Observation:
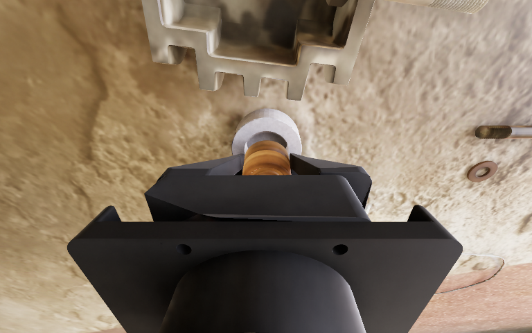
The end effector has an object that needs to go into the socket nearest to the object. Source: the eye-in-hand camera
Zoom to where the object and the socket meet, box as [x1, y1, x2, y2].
[210, 100, 310, 200]
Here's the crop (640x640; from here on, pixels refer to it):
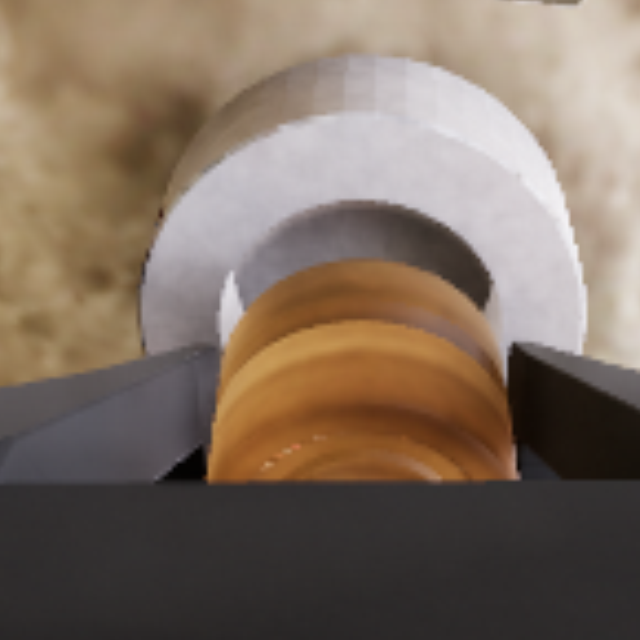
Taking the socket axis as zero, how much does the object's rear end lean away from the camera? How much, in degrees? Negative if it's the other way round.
7
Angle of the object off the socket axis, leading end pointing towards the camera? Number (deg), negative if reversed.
7
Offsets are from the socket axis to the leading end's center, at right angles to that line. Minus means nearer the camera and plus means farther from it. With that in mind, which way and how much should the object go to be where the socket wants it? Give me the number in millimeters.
-2 mm
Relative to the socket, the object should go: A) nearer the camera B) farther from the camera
A
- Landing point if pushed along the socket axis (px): (363, 344)
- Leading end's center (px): (362, 370)
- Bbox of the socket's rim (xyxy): [219, 200, 501, 446]
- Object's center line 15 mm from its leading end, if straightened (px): (359, 442)
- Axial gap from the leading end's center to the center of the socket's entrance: 6 mm
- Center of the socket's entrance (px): (360, 330)
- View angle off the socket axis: 30°
